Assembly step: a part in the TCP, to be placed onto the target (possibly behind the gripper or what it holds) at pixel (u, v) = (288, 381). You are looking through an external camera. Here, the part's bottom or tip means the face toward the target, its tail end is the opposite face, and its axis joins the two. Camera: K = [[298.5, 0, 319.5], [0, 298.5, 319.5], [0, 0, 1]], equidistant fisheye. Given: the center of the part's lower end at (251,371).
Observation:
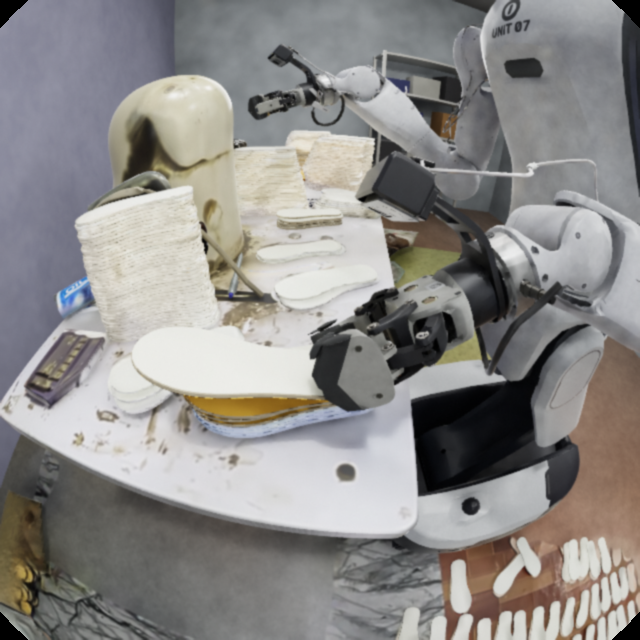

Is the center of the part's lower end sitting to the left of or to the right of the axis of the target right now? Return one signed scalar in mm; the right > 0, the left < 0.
-29.1
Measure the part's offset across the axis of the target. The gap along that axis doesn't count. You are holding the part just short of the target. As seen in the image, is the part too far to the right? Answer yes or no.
No
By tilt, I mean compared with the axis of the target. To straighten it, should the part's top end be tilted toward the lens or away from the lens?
Toward the lens, 7 degrees.
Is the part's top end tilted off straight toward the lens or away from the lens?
Away from the lens, 7 degrees.
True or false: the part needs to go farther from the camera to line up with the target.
True
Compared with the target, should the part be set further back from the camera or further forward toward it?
Further back
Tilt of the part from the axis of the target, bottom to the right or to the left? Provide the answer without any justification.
Left
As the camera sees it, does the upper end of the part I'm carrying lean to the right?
Yes
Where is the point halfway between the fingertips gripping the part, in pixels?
(313,364)
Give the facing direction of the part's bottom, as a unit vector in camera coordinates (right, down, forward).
[-0.24, 0.84, 0.49]
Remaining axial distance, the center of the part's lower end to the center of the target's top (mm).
32.3 mm
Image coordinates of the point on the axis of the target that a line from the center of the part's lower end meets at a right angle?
(286,356)
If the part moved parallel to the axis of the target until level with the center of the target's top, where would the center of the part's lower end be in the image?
(257,395)
